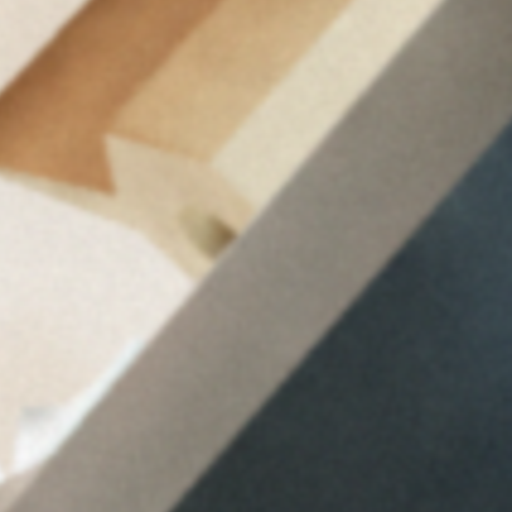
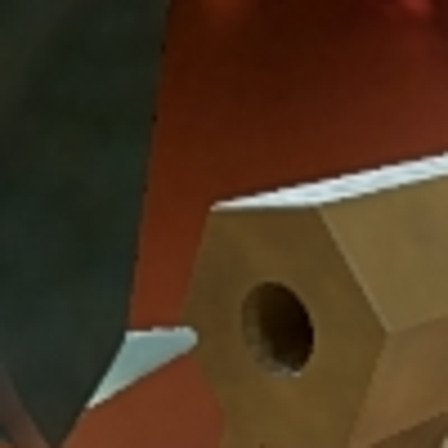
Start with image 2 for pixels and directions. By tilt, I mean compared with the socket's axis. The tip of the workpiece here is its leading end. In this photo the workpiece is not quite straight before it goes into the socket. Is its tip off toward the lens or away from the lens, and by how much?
Away from the lens, 10.2°
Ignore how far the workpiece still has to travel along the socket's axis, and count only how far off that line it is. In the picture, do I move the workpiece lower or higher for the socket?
Move it lower in the picture.
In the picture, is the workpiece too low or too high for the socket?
It's too high in the picture.
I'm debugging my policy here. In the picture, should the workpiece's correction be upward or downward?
Downward
